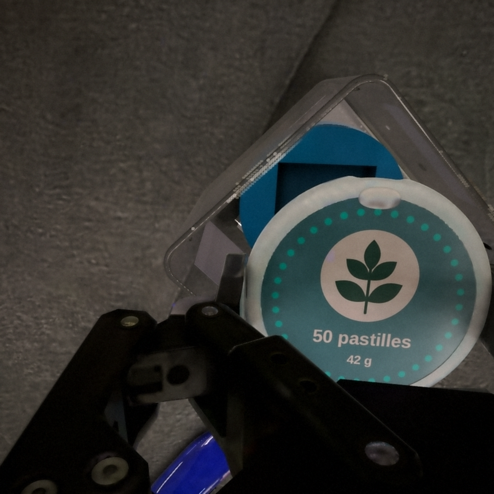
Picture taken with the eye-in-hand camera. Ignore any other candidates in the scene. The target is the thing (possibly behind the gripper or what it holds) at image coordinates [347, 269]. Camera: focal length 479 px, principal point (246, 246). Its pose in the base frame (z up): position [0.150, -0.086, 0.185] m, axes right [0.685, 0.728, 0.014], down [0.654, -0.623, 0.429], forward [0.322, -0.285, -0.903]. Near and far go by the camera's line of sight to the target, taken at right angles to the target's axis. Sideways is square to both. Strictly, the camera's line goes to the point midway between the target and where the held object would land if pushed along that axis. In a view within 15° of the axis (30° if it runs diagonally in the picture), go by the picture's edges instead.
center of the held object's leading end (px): (363, 294)

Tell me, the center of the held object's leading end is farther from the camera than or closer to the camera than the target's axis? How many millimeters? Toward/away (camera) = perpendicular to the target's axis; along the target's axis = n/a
closer, 0.8 mm
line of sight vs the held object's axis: 24.1 deg
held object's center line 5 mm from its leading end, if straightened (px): (367, 303)
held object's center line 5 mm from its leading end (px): (366, 300)

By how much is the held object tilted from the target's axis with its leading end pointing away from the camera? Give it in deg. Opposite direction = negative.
10.0
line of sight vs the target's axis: 30.6 deg

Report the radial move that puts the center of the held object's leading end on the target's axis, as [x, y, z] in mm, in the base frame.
[0.2, -1.8, 0.0]
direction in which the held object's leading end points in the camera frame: [0.06, -0.28, 0.96]

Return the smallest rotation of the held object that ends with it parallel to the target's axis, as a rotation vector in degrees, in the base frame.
[3, 9, 0]
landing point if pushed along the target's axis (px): (350, 265)
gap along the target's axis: 20.1 mm
